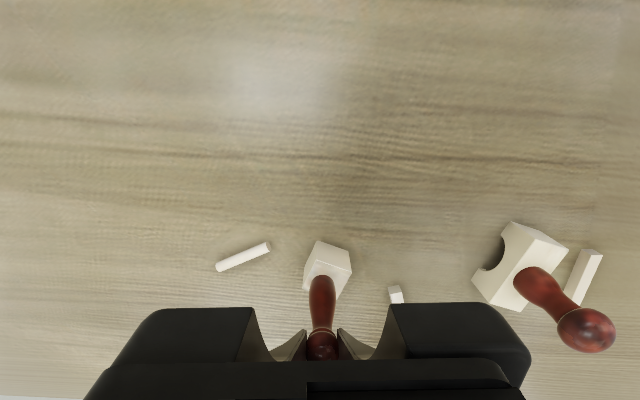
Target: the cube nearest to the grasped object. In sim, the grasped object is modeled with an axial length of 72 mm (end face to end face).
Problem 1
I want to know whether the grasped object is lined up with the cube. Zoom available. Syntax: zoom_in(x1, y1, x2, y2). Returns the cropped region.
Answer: zoom_in(220, 230, 390, 400)
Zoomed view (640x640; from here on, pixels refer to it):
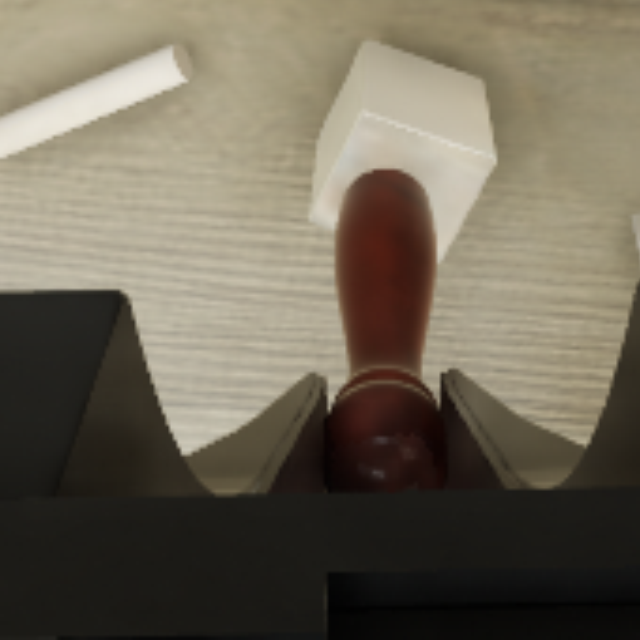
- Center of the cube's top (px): (402, 194)
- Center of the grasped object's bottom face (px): (385, 207)
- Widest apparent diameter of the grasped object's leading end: 90 px
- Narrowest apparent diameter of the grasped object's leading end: 81 px
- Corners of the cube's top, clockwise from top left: (362, 113), (499, 161), (439, 269), (307, 225)
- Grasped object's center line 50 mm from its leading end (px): (387, 385)
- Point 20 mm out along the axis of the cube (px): (404, 266)
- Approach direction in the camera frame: [0.00, -0.38, 0.93]
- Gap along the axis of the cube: 3.2 mm
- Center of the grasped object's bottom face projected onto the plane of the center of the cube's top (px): (385, 196)
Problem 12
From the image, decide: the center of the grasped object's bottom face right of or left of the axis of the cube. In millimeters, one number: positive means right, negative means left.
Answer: -3.3
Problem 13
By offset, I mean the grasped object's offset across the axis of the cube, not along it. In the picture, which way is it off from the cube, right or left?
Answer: left
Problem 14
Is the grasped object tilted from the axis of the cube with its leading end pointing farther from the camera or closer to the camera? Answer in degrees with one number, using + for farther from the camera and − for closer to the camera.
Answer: 9
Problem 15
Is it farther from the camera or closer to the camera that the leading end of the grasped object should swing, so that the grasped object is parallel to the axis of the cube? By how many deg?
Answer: Closer, 9 degrees
